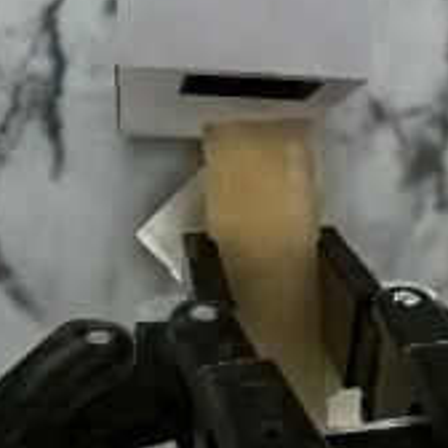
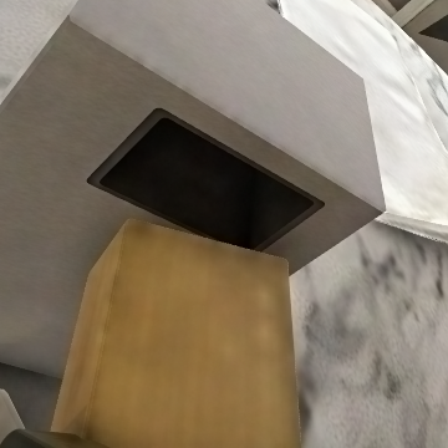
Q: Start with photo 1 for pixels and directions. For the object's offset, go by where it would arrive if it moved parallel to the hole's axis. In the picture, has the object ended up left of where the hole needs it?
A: No
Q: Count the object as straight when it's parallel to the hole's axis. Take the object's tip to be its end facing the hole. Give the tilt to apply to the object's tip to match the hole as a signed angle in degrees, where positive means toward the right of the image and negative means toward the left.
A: +5°
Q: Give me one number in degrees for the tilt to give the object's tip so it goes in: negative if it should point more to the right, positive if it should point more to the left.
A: -5°
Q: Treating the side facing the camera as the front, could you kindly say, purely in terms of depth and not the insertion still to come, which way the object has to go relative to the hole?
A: Toward the front
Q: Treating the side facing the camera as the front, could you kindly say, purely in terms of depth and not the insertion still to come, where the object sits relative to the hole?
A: Behind it
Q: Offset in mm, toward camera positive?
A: -7.7 mm
